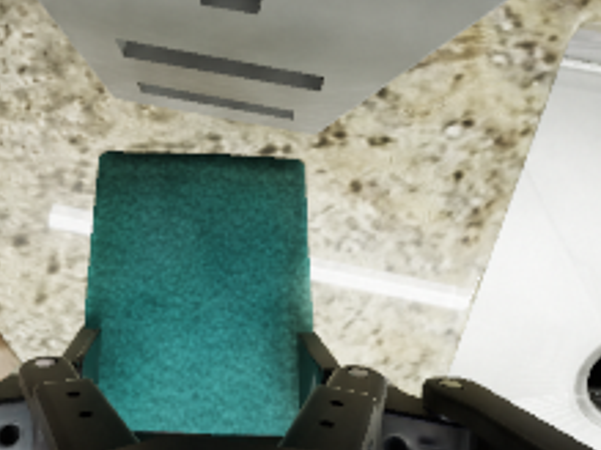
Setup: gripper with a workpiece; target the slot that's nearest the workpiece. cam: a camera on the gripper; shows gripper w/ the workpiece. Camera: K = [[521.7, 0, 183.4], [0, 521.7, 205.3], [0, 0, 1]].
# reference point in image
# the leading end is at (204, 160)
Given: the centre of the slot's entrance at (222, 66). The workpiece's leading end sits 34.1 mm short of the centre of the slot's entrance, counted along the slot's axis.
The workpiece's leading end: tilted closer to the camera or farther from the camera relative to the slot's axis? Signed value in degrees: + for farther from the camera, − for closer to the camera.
15

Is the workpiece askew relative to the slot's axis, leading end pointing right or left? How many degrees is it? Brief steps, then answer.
Leading end at (204, 160)
50 mm back along its center line: (201, 303)
If it were straight, that would be at (177, 299)
The difference has a component of 23.6 px right
At about 2.93 px/mm, that's 23.6 / 2.93 = 8.1 mm
Its tail end leans asin(8.1 / 50) = 9° that way, so its leading end points left
So: 9° left

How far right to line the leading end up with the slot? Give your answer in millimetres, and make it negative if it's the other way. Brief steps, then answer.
Leading end at (204, 160), slot at (222, 66)
Gap along the axis ≈ 34.1 mm
Pushed straight in, it lands at (221, 66)
Its miss has a component of 0.1 px left
Scale that way ≈ 2.82 px/mm
Offset = 0.1 / 2.82 = 0.0 mm
So: 0.0

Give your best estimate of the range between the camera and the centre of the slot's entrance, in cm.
19.2 cm

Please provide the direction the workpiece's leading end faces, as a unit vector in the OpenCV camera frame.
[0.02, -0.96, 0.26]
